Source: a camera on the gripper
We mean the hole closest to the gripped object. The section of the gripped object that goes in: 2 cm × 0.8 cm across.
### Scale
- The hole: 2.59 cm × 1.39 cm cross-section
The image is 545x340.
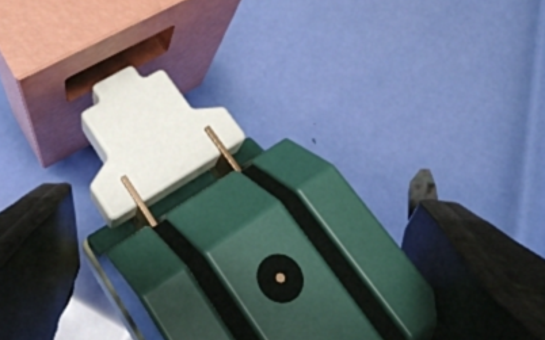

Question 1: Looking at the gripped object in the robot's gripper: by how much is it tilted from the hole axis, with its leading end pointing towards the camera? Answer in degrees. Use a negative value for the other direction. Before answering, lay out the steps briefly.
If it were straight, the gripped object would be seen about 72° from end-on
It's seen about 68° from end-on
Its back end leans 72 - 68 = 4° closer to the camera, so its leading end points farther from the camera
=> -4
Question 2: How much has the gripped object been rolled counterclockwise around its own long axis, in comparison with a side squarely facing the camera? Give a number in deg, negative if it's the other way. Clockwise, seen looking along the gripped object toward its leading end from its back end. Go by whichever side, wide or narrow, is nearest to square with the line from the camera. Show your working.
Across its leading end, its midline runs from (91, 94) to (131, 72)
Square to the camera, that would run from (91, 96) to (130, 69)
So it's rolled about 16° clockwise
=> -16
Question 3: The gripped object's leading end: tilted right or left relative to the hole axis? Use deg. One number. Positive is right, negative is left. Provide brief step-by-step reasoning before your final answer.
Leading end at (111, 83)
50 mm back along its center line: (253, 289)
If it were straight, that would be at (240, 296)
The difference has a component of 14.4 px right
At about 5.32 px/mm, that's 14.4 / 5.32 = 2.7 mm
Its back end leans asin(2.7 / 50) = 3° that way, so its leading end points left
=> -3
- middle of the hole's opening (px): (120, 64)
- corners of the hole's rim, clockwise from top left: (64, 79), (175, 24), (167, 51), (66, 102)
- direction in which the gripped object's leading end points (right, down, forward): [-0.55, -0.77, 0.32]
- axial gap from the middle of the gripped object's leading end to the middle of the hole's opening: 2.5 mm
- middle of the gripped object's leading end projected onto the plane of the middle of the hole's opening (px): (105, 73)
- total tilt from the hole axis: 6 degrees
